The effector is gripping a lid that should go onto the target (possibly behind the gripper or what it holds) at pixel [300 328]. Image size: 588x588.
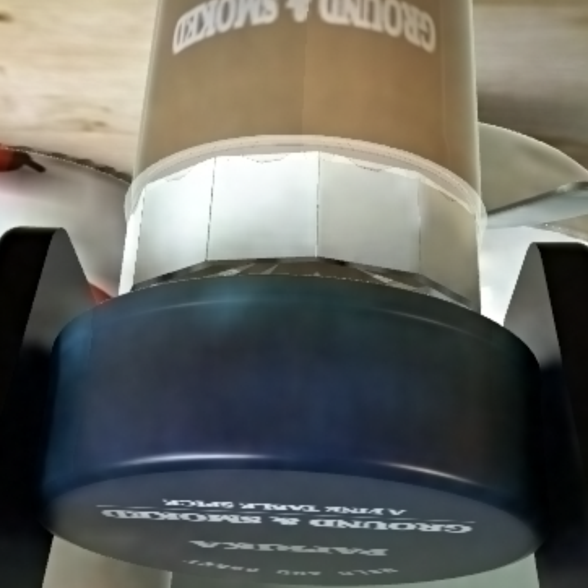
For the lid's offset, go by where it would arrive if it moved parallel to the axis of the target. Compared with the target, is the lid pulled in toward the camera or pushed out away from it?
Pulled in
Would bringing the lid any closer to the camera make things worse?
Yes
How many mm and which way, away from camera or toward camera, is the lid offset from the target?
12.7 mm toward the camera.
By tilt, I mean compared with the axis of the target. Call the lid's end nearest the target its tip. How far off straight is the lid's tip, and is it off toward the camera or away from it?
5°, away from the camera
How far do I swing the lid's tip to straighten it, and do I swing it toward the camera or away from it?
5°, toward the camera
